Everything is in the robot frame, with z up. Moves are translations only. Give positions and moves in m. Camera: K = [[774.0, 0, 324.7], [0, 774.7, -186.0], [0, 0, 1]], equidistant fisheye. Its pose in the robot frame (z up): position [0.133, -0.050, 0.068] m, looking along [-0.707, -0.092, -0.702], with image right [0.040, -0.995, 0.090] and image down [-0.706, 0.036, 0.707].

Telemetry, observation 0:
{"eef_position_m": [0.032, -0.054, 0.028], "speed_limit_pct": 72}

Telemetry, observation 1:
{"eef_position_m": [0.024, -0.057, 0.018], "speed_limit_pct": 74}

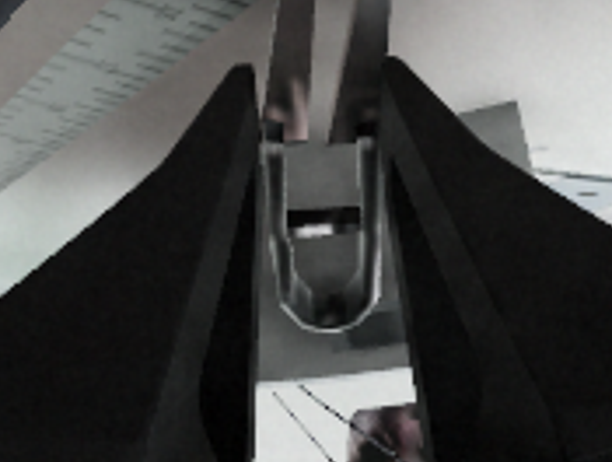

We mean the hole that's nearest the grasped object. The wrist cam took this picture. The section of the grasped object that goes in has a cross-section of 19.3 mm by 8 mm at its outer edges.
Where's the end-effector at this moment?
[0.024, -0.057, 0.018]
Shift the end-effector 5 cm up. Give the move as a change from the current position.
[0.000, 0.000, 0.050]
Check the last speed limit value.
74%
